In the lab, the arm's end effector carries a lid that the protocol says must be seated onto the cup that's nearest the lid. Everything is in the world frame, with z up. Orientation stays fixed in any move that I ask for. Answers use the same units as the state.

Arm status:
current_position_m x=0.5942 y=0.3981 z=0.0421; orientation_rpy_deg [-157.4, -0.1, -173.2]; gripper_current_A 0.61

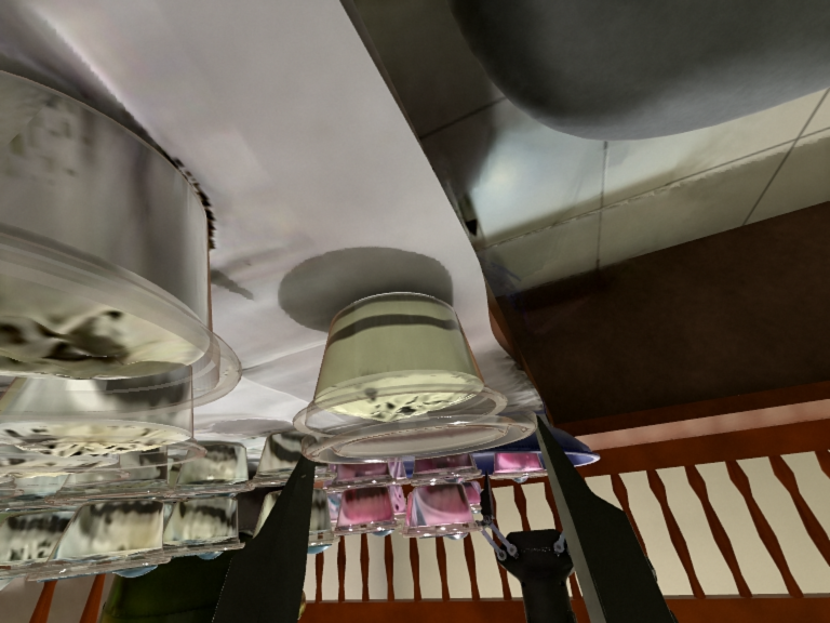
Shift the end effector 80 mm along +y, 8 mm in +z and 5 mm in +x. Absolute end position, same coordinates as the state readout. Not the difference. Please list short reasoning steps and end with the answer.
Now at x=0.5942 y=0.3981 z=0.0421
Move by x=0.0050 y=0.0800 z=0.0080
x: 0.5942 + 0.0050 = 0.5992
y: 0.3981 + 0.0800 = 0.4781
z: 0.0421 + 0.0080 = 0.0501
Answer: x=0.5992 y=0.4781 z=0.0501
